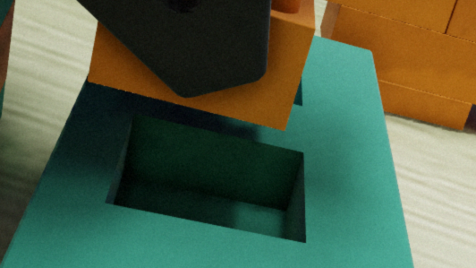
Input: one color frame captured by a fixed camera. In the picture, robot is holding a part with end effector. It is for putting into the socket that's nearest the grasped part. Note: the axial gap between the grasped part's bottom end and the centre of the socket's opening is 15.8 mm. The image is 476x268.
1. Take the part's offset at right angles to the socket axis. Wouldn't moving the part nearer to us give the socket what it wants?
Yes
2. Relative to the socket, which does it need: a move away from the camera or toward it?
toward
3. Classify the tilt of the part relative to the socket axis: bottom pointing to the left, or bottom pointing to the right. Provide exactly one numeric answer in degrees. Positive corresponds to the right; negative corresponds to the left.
-1
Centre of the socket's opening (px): (215, 174)
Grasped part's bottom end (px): (197, 68)
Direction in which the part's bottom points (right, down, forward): [-0.35, 0.81, 0.46]
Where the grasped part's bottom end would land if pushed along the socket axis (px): (180, 144)
